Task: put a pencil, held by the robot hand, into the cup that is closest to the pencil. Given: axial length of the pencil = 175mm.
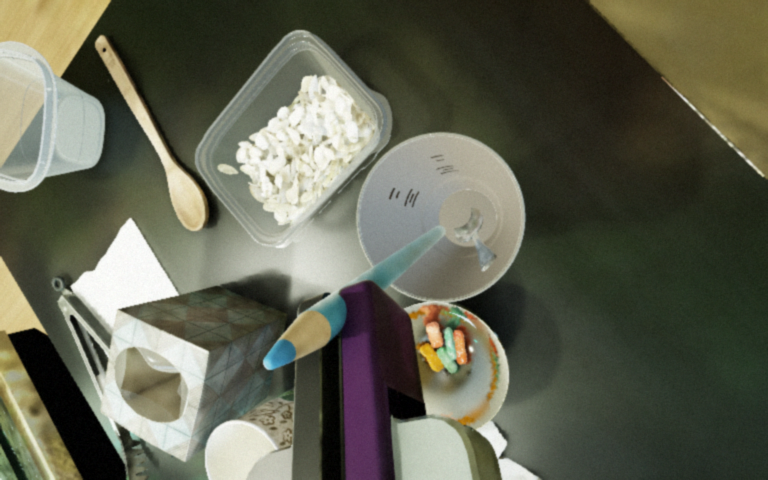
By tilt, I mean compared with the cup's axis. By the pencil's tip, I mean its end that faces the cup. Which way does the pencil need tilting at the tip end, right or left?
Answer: Right
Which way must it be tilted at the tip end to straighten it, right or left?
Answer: right
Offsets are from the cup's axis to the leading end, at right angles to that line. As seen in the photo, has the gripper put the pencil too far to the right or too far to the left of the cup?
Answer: It has put it too far to the right.
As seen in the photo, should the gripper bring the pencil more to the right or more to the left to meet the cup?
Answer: It should bring it more to the left.
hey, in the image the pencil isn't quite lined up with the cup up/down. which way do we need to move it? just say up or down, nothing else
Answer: up
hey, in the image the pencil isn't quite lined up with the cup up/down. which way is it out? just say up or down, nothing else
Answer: down
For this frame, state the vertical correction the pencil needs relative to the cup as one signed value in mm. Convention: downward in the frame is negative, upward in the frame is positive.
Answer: +7.0 mm
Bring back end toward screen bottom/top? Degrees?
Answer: Toward screen top, 4°
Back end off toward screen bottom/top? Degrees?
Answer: Toward screen bottom, 4°
